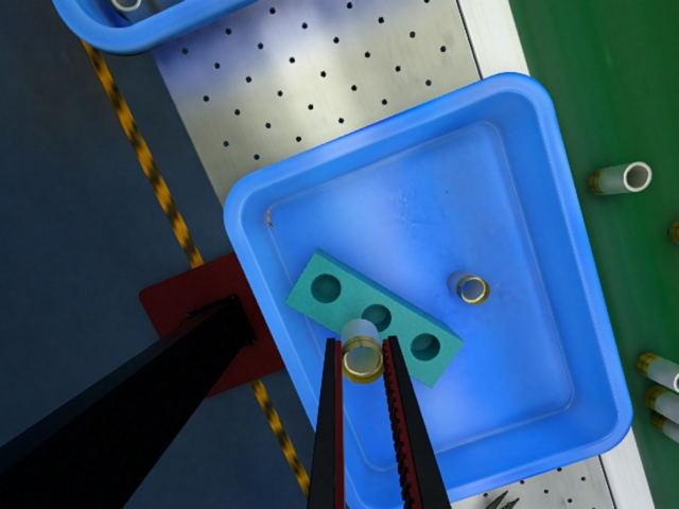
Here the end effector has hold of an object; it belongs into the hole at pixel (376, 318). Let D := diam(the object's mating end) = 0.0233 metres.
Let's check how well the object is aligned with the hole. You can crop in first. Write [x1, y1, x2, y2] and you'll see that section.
[320, 290, 430, 400]
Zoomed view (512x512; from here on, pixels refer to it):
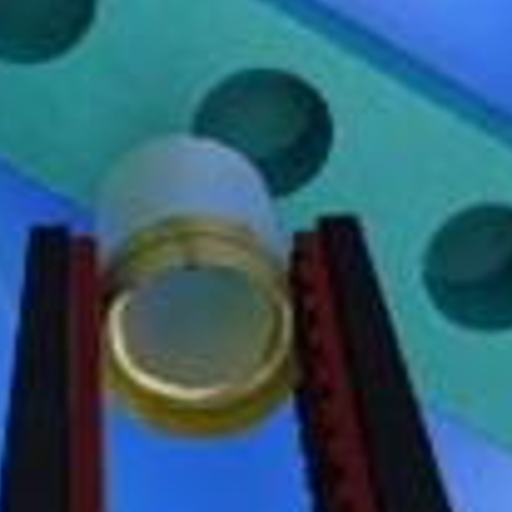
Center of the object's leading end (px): (182, 211)
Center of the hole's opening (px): (262, 134)
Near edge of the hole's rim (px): (244, 69)
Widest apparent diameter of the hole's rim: 141 px
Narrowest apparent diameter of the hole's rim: 133 px
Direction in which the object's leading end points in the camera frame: [0.01, -0.24, 0.97]
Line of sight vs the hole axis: 23°
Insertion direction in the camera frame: [0.00, -0.13, 0.99]
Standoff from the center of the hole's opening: 43 mm
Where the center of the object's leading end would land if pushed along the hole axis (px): (164, 102)
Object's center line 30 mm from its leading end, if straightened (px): (202, 327)

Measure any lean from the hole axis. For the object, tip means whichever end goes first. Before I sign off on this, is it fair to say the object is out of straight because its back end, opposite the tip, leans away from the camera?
Yes

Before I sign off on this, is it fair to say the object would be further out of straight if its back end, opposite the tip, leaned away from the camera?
Yes

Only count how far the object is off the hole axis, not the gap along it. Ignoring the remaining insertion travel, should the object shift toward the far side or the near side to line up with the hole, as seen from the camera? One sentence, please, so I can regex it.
It should shift toward the far side.

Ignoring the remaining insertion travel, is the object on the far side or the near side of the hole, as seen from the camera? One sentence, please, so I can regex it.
It is on the near side.

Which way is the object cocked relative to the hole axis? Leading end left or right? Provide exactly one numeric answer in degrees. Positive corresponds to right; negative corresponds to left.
2
